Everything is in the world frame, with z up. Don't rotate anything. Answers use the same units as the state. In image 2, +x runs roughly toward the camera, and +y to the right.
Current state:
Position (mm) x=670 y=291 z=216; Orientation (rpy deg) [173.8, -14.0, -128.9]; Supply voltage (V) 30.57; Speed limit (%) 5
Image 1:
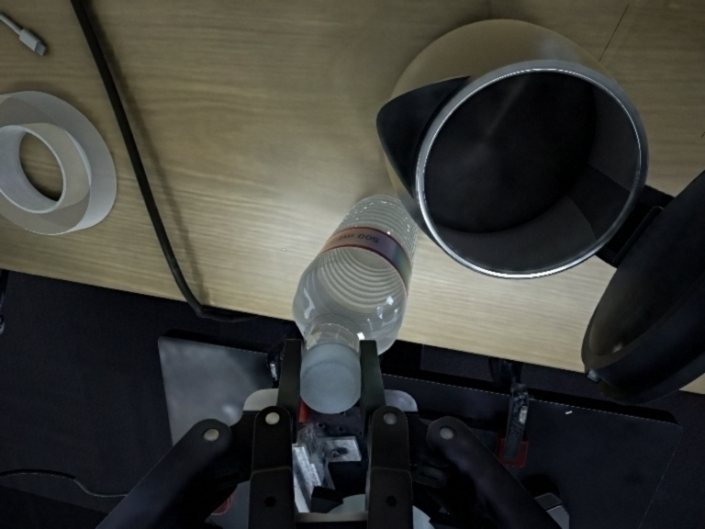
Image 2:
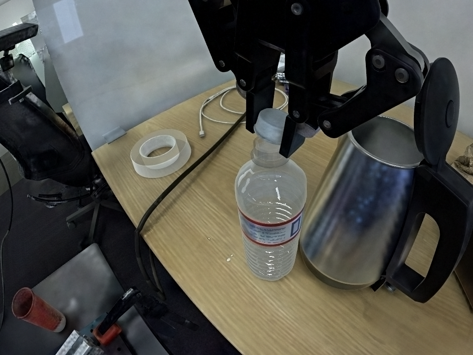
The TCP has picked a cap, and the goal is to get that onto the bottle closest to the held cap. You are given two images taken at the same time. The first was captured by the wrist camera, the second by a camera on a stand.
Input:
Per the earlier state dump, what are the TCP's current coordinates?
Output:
x=670 y=291 z=216

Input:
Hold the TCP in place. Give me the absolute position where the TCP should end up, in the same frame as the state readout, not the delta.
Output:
x=670 y=291 z=216
